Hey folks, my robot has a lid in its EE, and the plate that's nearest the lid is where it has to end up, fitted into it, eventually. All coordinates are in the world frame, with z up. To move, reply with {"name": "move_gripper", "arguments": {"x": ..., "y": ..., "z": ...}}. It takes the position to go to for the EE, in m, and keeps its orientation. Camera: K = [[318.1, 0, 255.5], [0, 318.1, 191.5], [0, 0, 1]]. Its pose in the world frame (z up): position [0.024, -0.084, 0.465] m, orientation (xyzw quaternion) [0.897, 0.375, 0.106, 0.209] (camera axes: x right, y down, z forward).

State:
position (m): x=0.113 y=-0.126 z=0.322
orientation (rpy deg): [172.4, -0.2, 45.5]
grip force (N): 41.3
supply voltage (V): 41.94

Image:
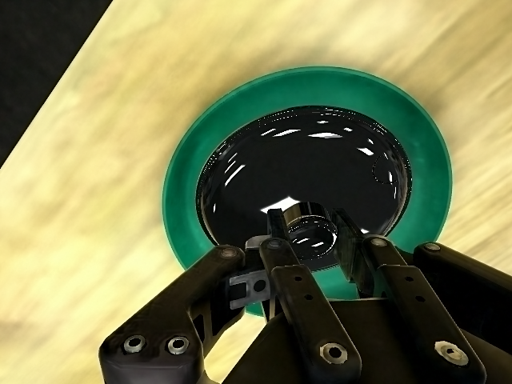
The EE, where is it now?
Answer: x=0.113 y=-0.126 z=0.322
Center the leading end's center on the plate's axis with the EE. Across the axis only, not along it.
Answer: {"name": "move_gripper", "arguments": {"x": 0.132, "y": -0.134, "z": 0.322}}
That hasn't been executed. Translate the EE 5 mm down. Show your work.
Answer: Now at x=0.113 y=-0.126 z=0.322
Move by x=0.000 y=0.000 z=-0.005
x: 0.113 + 0.000 = 0.113
y: -0.126 + 0.000 = -0.126
z: 0.322 - 0.005 = 0.317
=> {"name": "move_gripper", "arguments": {"x": 0.113, "y": -0.126, "z": 0.317}}
